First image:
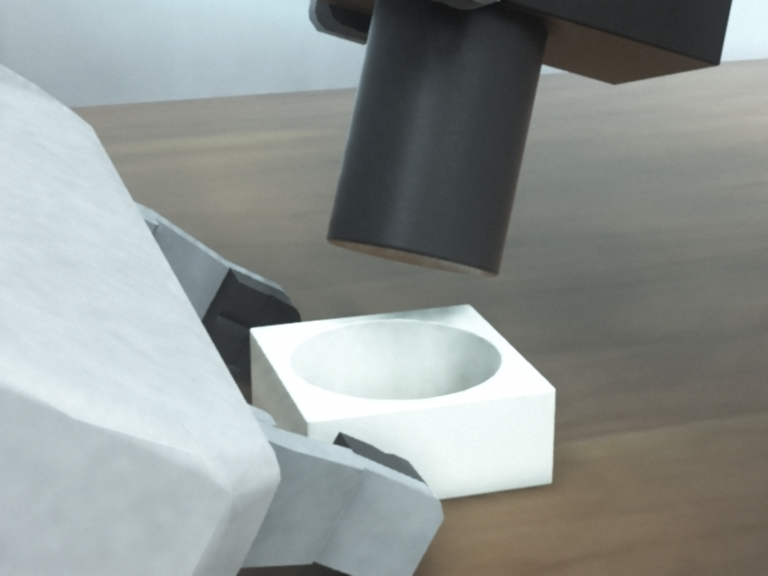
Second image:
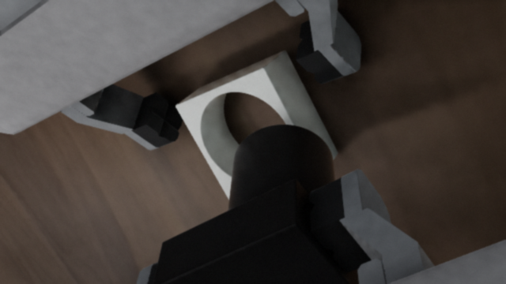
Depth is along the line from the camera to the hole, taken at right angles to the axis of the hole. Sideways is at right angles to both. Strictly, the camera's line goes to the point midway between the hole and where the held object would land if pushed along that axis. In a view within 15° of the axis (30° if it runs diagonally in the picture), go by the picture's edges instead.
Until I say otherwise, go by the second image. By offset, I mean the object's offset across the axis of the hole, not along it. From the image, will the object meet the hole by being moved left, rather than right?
Yes
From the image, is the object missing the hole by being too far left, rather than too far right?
No
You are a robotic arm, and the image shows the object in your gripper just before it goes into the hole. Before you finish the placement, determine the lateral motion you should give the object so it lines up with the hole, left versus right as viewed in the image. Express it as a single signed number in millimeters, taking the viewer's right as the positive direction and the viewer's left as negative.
-17 mm
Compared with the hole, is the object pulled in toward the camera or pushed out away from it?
Pulled in
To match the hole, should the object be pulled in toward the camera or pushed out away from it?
Pushed out
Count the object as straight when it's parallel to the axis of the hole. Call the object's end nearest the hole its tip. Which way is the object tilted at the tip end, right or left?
Left
